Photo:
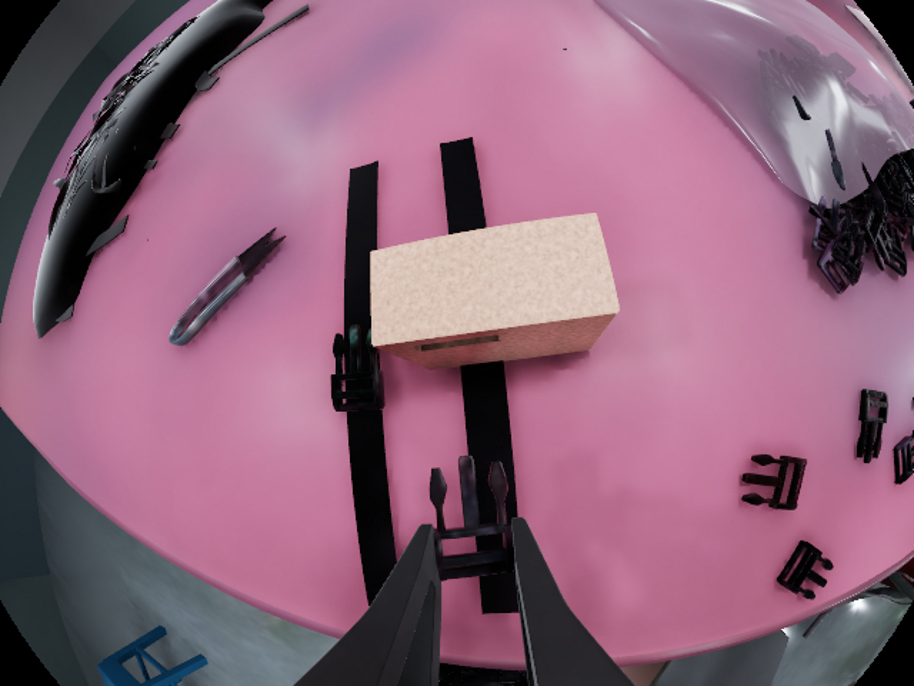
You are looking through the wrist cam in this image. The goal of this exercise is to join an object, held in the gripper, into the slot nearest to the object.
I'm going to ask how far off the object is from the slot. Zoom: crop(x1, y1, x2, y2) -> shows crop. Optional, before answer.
crop(250, 240, 640, 630)
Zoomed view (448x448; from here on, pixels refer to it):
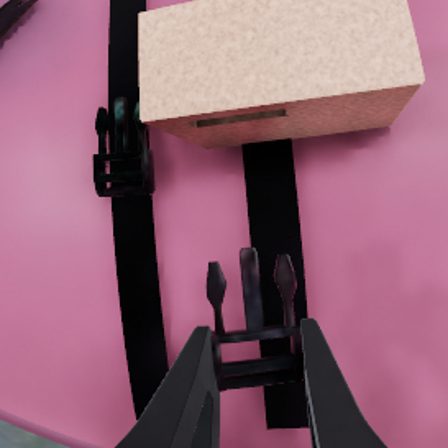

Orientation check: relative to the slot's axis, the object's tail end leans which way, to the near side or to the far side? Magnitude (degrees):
Near side, 1°

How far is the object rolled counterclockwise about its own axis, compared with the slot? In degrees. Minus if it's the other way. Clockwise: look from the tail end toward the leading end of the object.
-17

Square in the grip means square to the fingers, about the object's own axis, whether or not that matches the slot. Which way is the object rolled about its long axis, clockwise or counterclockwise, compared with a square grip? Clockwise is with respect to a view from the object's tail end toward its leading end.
Clockwise

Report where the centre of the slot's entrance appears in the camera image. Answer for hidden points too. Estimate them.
[237, 118]

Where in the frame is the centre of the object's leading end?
[247, 247]

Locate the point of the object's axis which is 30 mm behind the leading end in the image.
[258, 366]

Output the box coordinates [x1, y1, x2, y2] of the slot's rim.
[184, 108, 288, 127]

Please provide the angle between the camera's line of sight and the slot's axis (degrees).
78°

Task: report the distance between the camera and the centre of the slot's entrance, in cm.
10.1 cm

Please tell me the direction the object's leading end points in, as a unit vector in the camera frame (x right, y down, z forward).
[-0.09, -0.97, 0.23]

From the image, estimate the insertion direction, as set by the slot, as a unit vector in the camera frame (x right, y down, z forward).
[-0.08, -0.97, 0.22]

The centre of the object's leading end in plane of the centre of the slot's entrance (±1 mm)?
No

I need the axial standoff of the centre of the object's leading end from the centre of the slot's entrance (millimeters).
31.0 mm

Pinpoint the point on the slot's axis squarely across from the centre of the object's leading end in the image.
[248, 247]

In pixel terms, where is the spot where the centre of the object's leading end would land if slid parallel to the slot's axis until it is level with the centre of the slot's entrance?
[236, 119]
